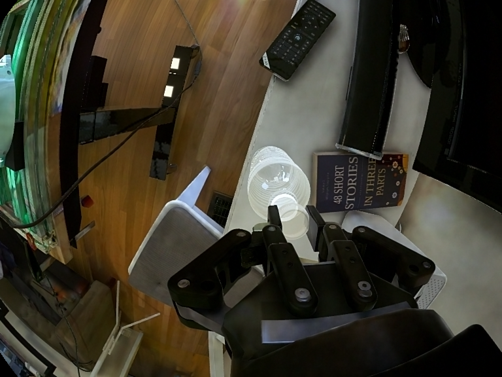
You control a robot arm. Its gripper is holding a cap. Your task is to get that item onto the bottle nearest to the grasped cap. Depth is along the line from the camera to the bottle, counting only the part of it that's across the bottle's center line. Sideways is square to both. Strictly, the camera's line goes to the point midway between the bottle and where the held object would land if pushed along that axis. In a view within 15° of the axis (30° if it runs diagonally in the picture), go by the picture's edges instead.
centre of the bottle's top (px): (284, 209)
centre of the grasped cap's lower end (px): (291, 219)
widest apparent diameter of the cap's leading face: 34 px
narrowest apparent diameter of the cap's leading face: 31 px
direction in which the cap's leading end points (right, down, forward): [0.01, -0.21, 0.98]
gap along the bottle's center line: 3.4 mm
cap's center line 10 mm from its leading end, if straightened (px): (293, 225)
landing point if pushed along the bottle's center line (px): (290, 217)

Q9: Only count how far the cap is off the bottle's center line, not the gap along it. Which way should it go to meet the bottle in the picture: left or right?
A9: Left

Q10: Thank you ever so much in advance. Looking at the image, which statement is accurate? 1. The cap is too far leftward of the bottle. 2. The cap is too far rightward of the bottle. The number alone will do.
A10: 2

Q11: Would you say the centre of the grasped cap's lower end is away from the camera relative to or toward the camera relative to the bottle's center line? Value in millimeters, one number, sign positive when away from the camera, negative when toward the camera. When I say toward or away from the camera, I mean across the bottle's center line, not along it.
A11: +8.6

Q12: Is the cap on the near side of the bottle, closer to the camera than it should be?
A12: No
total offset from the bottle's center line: 9.0 mm
